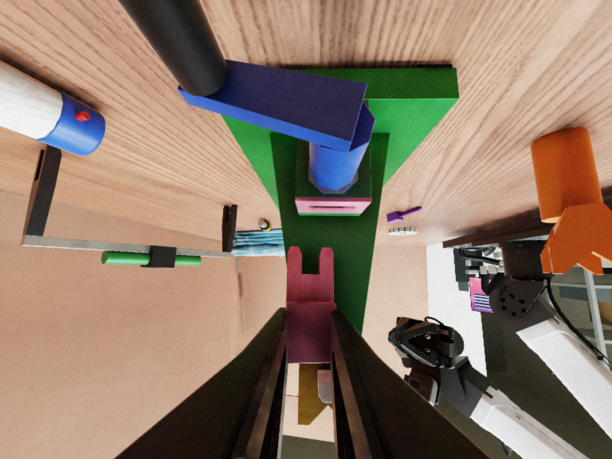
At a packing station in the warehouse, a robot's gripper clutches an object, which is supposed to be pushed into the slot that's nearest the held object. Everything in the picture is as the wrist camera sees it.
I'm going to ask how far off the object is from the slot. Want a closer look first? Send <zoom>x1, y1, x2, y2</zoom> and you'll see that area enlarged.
<zoom>160, 160, 420, 420</zoom>
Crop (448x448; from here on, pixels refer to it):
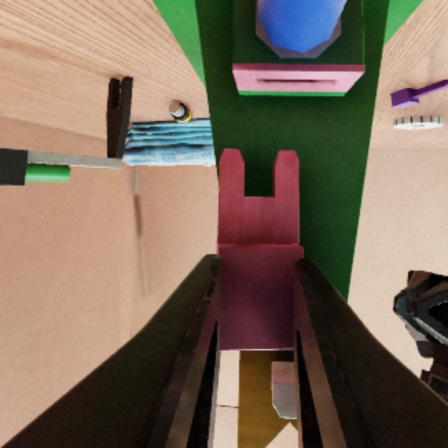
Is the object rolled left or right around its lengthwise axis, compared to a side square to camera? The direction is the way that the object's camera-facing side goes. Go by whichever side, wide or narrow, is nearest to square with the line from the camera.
Right
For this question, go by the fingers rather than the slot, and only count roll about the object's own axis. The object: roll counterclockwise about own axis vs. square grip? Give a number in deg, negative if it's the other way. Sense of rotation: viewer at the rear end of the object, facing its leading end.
-7
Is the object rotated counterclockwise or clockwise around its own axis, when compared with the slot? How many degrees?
8° clockwise
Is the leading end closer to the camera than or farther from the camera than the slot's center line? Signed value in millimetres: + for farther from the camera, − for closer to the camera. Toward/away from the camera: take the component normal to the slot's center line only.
-1.1
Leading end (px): [259, 150]
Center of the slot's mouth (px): [295, 82]
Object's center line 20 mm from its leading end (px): [257, 230]
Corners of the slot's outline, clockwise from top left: [255, 79], [336, 80], [332, 85], [256, 84]
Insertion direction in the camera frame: [0.02, -0.99, 0.16]
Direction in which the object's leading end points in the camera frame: [0.02, -0.98, 0.17]
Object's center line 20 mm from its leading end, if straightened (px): [257, 230]
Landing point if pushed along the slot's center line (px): [260, 81]
